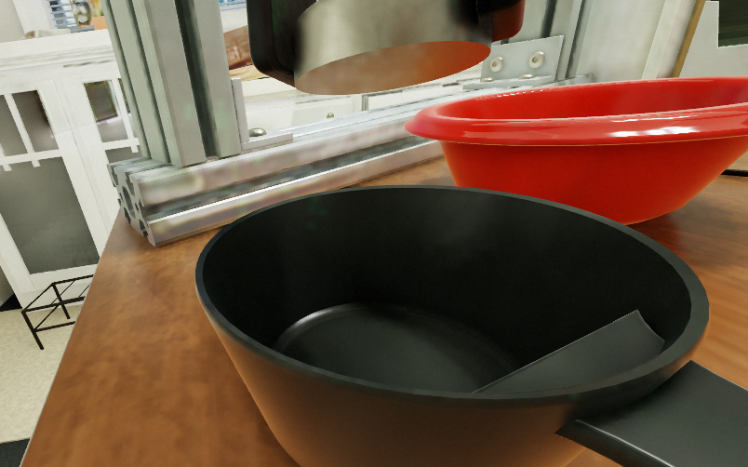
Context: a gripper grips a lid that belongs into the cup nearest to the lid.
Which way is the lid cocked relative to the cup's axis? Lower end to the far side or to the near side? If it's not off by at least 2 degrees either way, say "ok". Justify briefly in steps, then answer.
Lower end at (385, 74)
10 mm back along its center line: (385, 18)
If it were straight, that would be at (386, 15)
The difference has a component of 1.1 px to the far side
At about 0.53 px/mm, that's 1.1 / 0.53 = 2.1 mm
Its top leans asin(2.1 / 10) = 12° that way, so its lower end points to the near side
Answer: Near side
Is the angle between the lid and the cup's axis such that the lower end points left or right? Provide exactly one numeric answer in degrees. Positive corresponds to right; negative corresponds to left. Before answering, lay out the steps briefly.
Lower end at (385, 74)
10 mm back along its center line: (385, 18)
If it were straight, that would be at (386, 15)
The difference has a component of 1.8 px left
At about 5.35 px/mm, that's 1.8 / 5.35 = 0.3 mm
Its top leans asin(0.3 / 10) = 2° that way, so its lower end points right
Answer: +2
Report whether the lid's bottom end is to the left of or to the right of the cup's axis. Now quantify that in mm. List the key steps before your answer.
Lower end at (385, 74), cup at (393, 241)
Gap along the axis ≈ 30.2 mm
Pushed straight in, it lands at (382, 213)
Its miss has a component of 11.2 px left
Scale that way ≈ 4.62 px/mm
Offset = 11.2 / 4.62 = 2.4 mm
Answer: Left, 2.4 mm
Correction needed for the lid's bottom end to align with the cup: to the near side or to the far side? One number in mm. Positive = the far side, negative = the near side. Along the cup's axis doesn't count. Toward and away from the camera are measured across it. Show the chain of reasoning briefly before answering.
Lower end at (385, 74), cup at (393, 241)
Gap along the axis ≈ 30.2 mm
Pushed straight in, it lands at (382, 213)
Its miss has a component of 27.8 px to the far side
Scale that way ≈ 1.58 px/mm
Offset = 27.8 / 1.58 = 17.6 mm
Answer: -17.6
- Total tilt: 12 degrees
